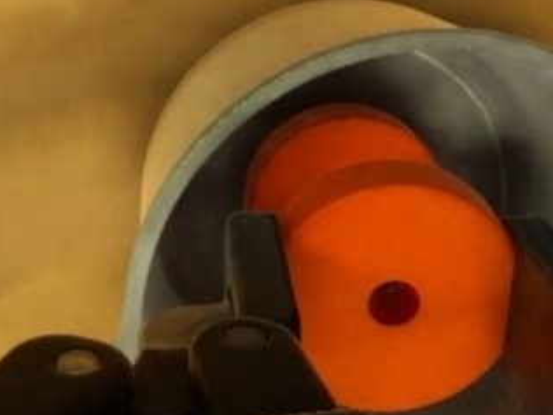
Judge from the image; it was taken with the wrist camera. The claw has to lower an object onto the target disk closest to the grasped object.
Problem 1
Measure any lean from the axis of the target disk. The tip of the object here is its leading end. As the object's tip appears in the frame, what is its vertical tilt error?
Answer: Tip tilted up

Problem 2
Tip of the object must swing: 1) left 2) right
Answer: 1

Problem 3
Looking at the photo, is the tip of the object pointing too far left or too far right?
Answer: It's pointing too far right.

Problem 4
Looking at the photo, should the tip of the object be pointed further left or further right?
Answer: It should be pointed further left.

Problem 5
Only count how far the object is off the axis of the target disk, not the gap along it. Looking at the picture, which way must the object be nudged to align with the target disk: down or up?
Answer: Down

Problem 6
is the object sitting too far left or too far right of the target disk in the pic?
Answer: too far left

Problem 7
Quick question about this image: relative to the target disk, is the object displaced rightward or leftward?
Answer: It's displaced leftward.

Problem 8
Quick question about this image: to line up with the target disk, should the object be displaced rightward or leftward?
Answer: It should be displaced rightward.
